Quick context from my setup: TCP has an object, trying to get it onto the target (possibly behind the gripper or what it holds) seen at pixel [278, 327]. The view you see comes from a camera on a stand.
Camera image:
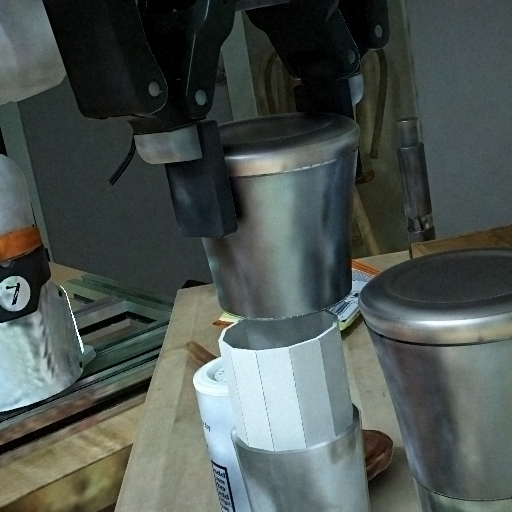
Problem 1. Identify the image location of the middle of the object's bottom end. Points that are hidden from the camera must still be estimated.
x=285, y=295
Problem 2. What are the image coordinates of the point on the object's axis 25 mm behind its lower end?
x=277, y=229
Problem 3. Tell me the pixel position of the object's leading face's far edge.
x=281, y=273
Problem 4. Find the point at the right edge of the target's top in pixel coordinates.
x=338, y=317
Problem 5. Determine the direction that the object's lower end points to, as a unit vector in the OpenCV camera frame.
[0.13, 0.95, 0.30]
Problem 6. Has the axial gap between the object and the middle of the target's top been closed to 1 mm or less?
no
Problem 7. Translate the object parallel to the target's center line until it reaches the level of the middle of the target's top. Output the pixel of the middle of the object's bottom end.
x=289, y=314
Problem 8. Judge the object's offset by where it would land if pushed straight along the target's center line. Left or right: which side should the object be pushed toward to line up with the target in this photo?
left
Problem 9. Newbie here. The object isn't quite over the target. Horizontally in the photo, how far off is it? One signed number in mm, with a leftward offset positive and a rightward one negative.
-4.6 mm
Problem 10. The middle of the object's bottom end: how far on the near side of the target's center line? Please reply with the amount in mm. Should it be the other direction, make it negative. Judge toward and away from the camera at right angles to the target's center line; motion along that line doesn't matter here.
-12.1
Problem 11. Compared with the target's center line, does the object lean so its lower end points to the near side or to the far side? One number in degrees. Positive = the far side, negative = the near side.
2
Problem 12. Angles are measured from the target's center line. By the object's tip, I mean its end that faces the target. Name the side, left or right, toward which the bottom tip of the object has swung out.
left
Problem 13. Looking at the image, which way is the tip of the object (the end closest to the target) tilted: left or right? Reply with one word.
left
